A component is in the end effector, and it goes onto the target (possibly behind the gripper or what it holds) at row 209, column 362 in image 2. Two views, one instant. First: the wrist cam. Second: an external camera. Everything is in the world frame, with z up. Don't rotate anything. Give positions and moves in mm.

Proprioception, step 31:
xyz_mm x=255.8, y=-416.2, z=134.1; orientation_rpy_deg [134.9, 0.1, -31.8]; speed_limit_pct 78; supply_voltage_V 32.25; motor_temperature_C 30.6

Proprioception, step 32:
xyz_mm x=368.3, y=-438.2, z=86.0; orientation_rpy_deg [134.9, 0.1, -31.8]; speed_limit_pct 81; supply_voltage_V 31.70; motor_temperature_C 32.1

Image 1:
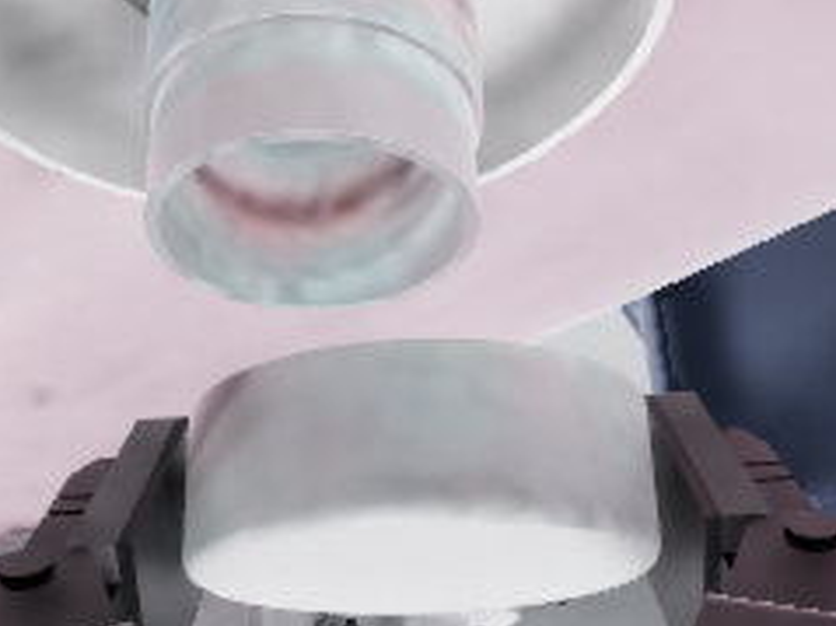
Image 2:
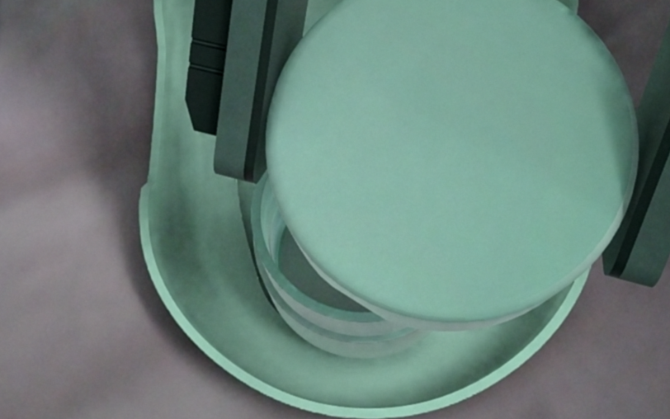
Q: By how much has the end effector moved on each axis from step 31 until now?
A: x=112.5, y=-22.0, z=-48.1

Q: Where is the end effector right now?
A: x=368.3, y=-438.2, z=86.0
